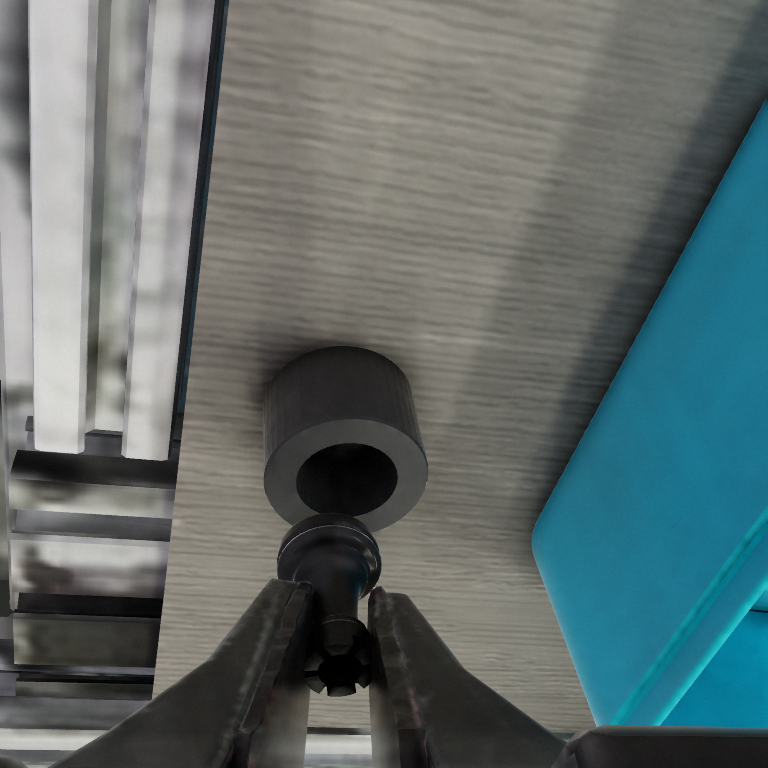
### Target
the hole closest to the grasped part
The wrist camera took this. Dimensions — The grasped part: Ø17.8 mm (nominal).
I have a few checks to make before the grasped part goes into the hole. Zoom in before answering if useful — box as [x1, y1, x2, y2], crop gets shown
[160, 358, 570, 768]
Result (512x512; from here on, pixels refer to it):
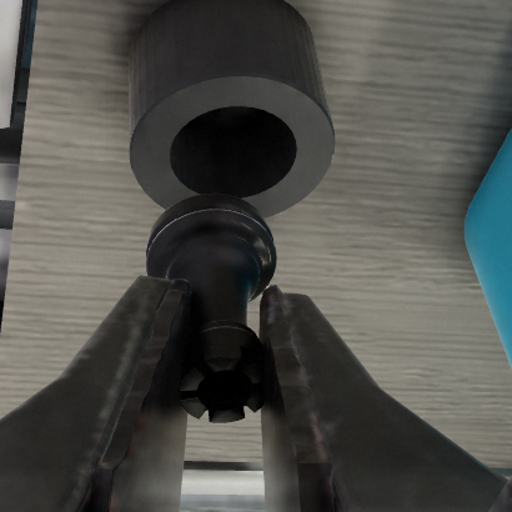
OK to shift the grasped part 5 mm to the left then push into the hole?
Not yet. That move goes the wrong way. Swing the grasped part's back end 8° away from the viewer, pivoting on its leading end. Shift the grasped part 5 mm to the right. Then guide it straight in.
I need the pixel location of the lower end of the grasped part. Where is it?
(209, 240)
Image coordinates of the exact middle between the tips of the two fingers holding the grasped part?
(226, 276)
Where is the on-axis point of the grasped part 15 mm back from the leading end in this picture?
(217, 317)
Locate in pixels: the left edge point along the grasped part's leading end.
(146, 248)
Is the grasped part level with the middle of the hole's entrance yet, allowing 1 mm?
No
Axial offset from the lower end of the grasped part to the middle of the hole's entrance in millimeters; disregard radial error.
17 mm
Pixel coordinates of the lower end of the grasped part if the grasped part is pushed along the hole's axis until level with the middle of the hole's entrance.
(202, 157)
